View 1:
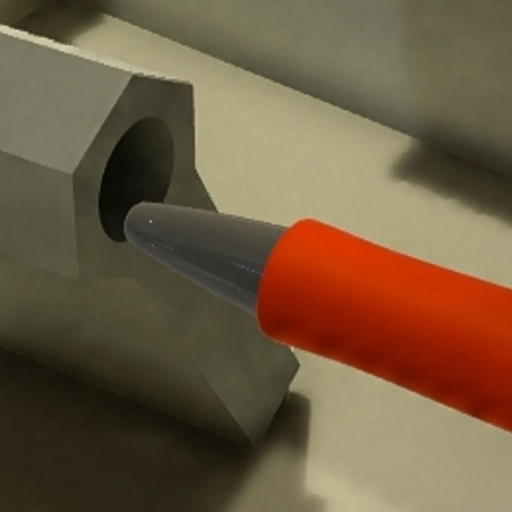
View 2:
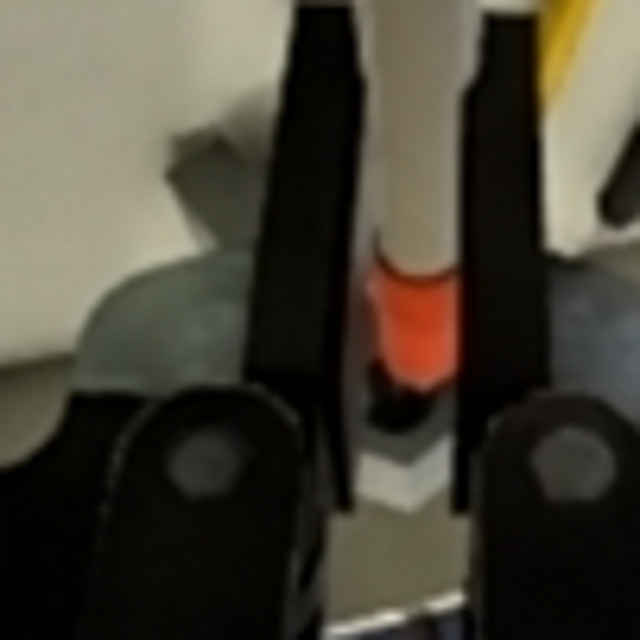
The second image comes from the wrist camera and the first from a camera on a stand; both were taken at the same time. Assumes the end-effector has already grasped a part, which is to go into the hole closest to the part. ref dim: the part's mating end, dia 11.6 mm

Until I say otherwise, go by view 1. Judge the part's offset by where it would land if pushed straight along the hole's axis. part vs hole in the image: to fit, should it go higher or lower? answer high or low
high
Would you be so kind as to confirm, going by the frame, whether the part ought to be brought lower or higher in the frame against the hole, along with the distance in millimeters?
Higher, 3.9 mm
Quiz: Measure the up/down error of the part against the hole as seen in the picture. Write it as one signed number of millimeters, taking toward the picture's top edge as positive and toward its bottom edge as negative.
-3.9 mm
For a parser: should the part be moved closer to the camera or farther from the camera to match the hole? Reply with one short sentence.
It should be moved farther from the camera.
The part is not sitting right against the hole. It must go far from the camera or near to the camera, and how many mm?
Far from the camera, by 2.7 mm.
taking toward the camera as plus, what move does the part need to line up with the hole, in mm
-2.7 mm
